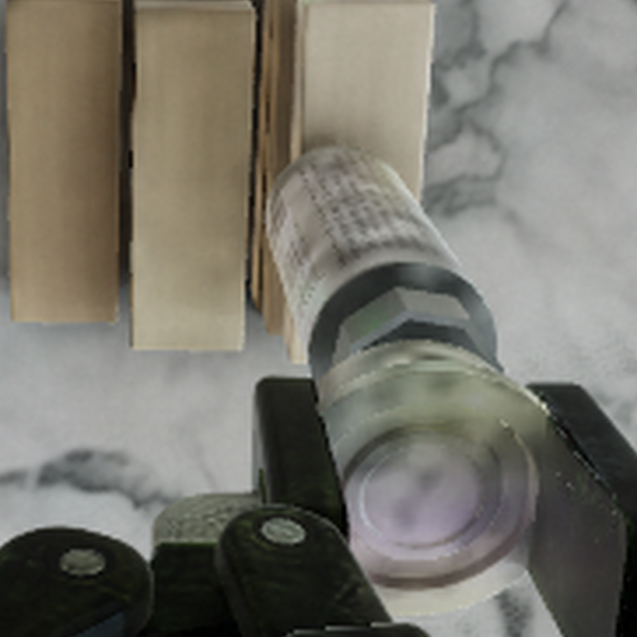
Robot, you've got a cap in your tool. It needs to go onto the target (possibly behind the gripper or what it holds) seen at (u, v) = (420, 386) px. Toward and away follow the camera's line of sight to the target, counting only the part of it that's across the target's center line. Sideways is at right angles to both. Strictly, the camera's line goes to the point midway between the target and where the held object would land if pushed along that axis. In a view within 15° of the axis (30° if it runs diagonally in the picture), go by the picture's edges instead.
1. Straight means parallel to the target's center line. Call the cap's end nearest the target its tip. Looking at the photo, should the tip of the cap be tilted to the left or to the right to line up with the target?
To the left.

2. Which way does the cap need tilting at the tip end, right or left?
Left

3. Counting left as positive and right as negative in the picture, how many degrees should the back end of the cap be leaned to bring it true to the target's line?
-4°

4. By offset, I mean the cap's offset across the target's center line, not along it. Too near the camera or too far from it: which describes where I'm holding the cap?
Too near the camera.

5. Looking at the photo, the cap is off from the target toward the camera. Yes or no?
Yes

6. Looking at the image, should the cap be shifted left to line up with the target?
No

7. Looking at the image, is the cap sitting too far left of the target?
Yes

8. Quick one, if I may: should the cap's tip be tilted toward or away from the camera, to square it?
Away

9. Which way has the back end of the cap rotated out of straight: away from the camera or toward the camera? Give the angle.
Away from the camera, 7°
